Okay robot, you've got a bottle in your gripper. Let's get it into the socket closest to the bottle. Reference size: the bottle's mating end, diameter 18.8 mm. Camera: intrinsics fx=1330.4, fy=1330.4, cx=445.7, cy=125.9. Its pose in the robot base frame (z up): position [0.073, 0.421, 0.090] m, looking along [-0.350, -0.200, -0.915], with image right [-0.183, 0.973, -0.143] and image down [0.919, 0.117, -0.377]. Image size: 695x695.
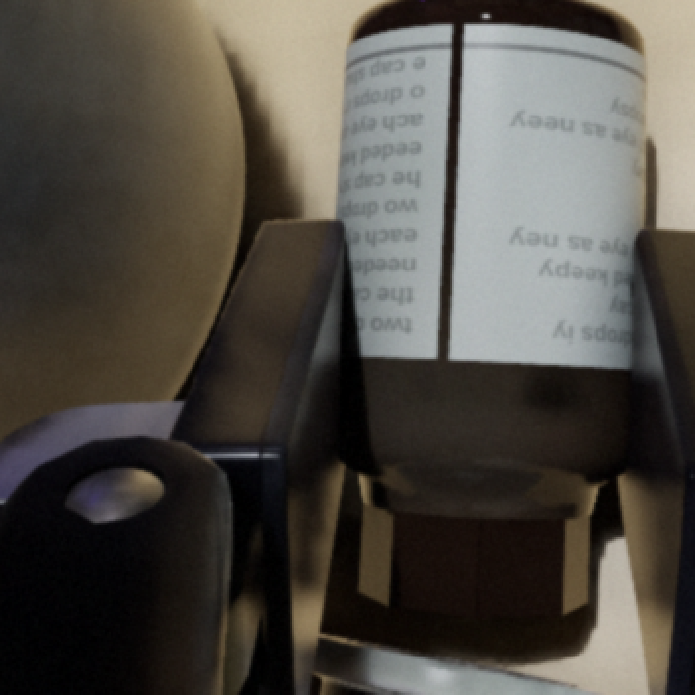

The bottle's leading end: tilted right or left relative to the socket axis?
Right

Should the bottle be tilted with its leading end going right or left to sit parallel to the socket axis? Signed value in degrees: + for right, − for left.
-8

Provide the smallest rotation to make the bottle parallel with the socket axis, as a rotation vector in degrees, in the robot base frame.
[0, -11, -6]

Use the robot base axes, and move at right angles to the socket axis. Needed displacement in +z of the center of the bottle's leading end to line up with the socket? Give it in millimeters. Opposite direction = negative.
4.0

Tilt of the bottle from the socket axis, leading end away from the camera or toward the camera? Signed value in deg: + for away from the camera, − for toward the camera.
10

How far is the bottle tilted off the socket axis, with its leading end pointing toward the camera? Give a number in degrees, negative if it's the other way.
-10

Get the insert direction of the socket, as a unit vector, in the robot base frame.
[1.00, 0.00, 0.01]

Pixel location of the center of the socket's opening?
[460, 663]

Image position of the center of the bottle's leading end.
[473, 597]

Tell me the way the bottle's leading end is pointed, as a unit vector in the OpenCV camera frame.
[-0.05, 0.98, -0.19]

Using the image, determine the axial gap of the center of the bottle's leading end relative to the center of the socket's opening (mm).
4.9 mm

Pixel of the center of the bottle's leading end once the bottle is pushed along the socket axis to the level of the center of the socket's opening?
[462, 662]
